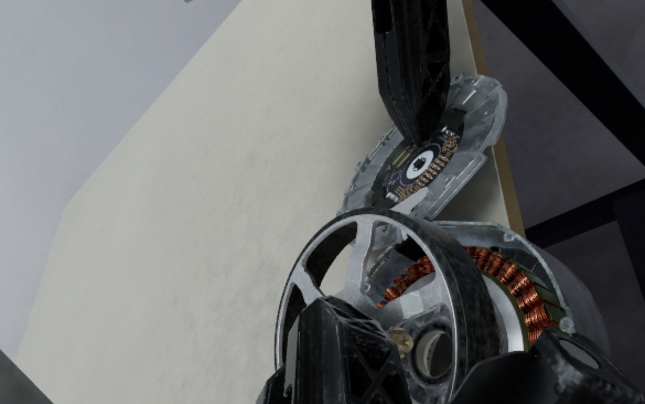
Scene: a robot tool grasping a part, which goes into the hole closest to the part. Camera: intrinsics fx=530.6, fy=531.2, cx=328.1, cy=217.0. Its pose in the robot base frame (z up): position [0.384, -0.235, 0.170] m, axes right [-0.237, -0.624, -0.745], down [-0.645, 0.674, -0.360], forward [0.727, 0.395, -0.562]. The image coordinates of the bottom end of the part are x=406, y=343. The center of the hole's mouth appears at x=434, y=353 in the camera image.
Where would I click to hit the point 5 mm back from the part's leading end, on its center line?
x=396, y=342
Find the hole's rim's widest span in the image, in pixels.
46 px
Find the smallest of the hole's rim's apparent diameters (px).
36 px
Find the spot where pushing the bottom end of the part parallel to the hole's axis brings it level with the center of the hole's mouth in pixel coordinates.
x=410, y=344
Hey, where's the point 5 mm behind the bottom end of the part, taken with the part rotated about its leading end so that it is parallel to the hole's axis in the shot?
x=396, y=339
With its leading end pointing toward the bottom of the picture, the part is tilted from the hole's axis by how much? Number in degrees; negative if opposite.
-11
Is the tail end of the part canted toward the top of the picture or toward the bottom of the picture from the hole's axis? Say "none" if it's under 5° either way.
Down
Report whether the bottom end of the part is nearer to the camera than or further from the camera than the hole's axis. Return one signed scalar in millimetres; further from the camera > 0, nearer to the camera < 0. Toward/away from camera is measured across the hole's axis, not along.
11
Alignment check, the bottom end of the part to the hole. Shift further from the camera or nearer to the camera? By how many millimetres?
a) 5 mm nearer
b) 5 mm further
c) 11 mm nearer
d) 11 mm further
c
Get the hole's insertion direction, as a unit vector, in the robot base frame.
[0.00, 0.00, -1.00]
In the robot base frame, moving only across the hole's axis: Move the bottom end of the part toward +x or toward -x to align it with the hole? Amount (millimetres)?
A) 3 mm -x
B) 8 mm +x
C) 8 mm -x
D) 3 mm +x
C
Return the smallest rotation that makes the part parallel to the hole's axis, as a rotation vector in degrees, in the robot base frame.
[6, 9, 0]
